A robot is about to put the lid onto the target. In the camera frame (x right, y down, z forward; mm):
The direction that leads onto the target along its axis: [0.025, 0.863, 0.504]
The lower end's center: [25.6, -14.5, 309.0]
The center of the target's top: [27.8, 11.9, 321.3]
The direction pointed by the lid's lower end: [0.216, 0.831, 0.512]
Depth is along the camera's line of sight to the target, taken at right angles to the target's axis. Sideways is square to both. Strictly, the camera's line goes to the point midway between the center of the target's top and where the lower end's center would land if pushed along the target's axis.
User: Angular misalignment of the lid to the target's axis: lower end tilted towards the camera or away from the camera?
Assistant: Away

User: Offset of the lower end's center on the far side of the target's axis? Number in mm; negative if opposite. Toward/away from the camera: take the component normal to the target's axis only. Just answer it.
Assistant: 3

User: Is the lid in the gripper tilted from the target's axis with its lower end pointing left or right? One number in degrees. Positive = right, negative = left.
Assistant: 11

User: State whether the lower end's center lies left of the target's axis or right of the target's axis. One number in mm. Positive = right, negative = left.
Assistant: -2
